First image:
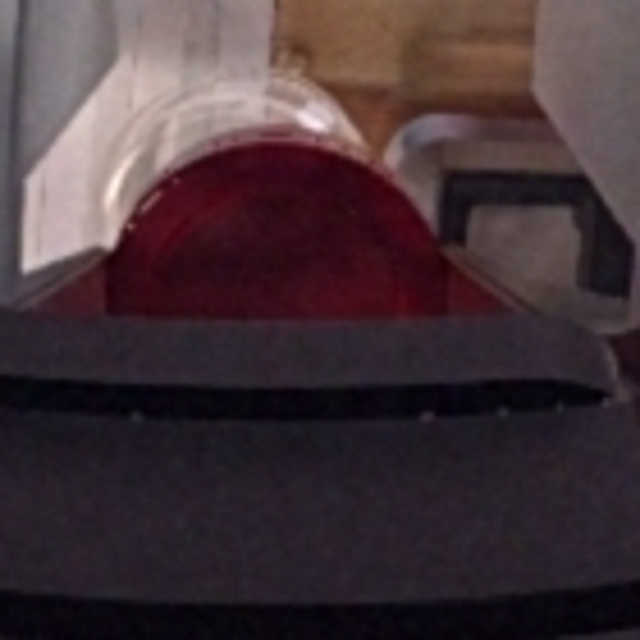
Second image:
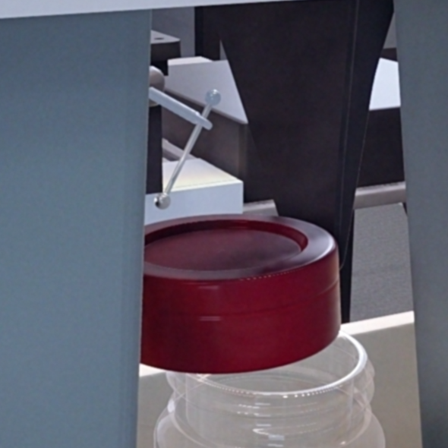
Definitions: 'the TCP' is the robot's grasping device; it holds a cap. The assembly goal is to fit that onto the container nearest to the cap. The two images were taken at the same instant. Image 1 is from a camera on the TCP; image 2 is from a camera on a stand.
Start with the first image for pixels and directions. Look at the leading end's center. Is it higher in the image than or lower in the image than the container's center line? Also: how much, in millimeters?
Lower, 6.4 mm
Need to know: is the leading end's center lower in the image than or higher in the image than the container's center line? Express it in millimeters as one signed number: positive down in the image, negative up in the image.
6.4
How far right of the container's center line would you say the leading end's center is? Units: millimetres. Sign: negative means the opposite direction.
6.7
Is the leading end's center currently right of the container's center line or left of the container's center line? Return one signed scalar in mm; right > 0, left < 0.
6.7
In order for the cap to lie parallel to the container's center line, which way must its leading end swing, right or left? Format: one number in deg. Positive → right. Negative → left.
1.0
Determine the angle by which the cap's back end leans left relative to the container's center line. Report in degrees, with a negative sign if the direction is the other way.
-1.0
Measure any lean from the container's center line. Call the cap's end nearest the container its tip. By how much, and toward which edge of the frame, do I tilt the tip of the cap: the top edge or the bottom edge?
2.9° toward the bottom edge
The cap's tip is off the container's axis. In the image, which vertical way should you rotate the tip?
Down
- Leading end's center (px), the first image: (277, 277)
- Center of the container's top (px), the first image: (230, 228)
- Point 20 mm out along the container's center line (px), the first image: (219, 251)
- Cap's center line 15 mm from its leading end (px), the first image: (276, 305)
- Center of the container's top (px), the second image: (270, 352)
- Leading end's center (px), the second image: (222, 327)
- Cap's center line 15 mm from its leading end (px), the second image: (219, 252)
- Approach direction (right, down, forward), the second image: [0.02, 0.94, 0.34]
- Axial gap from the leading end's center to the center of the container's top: 4.1 mm
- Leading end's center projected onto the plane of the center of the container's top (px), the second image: (222, 347)
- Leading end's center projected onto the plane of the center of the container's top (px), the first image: (277, 272)
